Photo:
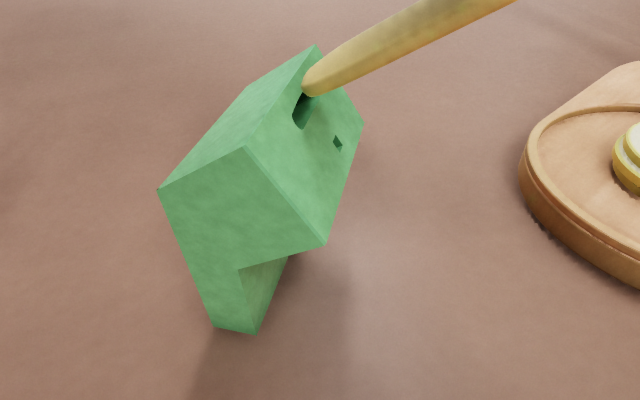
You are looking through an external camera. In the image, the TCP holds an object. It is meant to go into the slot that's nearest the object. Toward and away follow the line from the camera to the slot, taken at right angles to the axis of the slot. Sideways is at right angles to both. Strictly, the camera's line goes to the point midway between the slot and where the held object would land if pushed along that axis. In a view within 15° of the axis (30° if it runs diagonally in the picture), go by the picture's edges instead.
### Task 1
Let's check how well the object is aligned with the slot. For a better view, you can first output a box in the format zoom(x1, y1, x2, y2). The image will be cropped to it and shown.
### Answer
zoom(200, 0, 460, 260)
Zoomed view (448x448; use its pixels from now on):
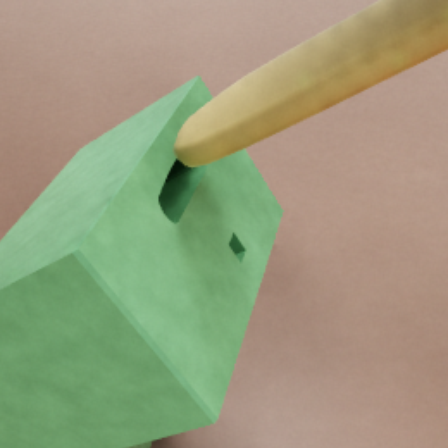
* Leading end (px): [186, 136]
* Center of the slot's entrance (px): [186, 173]
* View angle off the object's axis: 53°
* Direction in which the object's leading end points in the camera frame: [-0.73, 0.17, 0.66]
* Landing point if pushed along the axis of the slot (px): [174, 143]
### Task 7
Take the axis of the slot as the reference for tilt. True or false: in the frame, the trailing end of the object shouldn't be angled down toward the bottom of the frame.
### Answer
True
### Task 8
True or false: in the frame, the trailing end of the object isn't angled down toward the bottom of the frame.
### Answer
False
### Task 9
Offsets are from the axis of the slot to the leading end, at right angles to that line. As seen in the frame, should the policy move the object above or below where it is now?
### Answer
Below
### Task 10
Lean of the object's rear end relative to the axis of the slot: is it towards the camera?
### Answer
Yes
